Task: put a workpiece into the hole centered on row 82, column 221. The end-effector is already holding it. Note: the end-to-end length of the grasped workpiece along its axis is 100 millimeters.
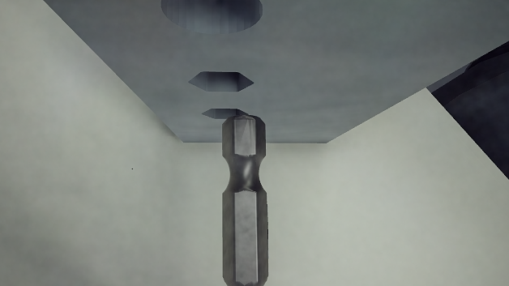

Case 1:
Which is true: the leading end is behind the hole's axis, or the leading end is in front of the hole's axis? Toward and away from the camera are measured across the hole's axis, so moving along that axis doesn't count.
in front
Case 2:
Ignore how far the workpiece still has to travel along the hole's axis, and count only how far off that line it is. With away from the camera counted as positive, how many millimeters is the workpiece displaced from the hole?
-9.9 mm
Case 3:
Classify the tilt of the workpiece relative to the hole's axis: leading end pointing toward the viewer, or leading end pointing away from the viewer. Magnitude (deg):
0 degrees
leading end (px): (243, 118)
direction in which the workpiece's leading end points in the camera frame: [-0.02, -0.99, 0.15]
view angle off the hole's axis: 71 degrees
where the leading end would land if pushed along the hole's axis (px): (243, 64)
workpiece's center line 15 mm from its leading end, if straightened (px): (243, 210)
